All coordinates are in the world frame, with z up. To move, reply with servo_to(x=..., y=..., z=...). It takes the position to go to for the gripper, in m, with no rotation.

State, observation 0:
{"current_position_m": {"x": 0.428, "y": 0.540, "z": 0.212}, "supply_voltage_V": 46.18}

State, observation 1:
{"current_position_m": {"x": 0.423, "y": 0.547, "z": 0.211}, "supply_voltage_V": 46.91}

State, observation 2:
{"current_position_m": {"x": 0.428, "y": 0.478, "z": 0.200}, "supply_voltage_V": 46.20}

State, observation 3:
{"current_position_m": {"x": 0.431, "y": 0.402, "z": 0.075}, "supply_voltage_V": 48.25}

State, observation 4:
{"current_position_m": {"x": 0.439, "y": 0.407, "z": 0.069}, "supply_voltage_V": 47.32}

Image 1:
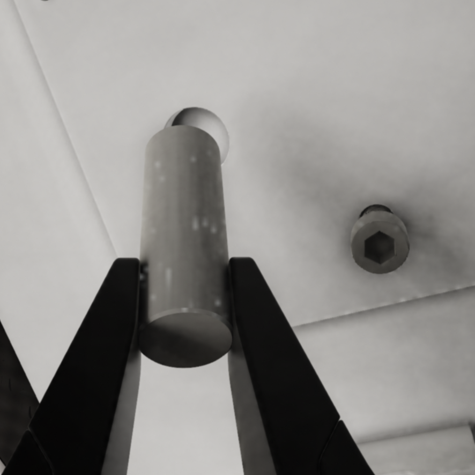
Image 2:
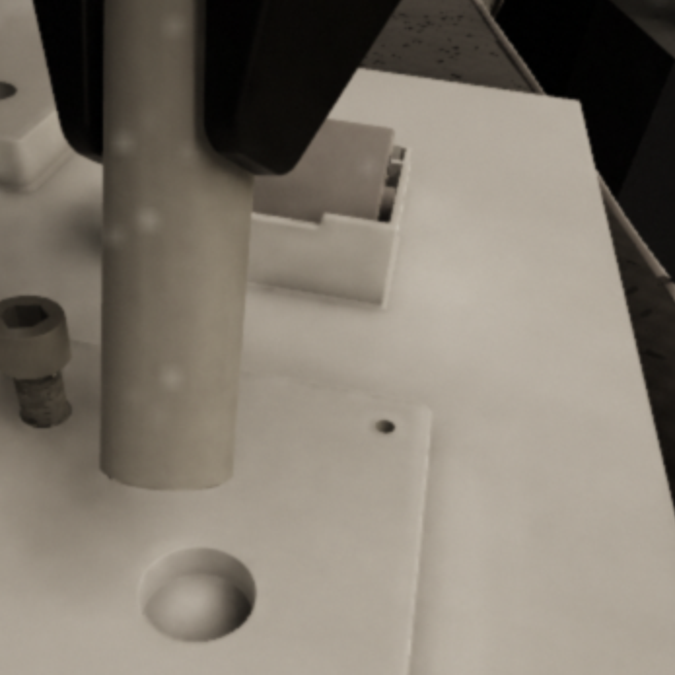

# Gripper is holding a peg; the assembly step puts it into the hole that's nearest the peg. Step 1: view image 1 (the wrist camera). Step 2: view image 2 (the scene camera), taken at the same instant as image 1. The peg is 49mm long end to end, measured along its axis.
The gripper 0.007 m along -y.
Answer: servo_to(x=0.439, y=0.400, z=0.069)
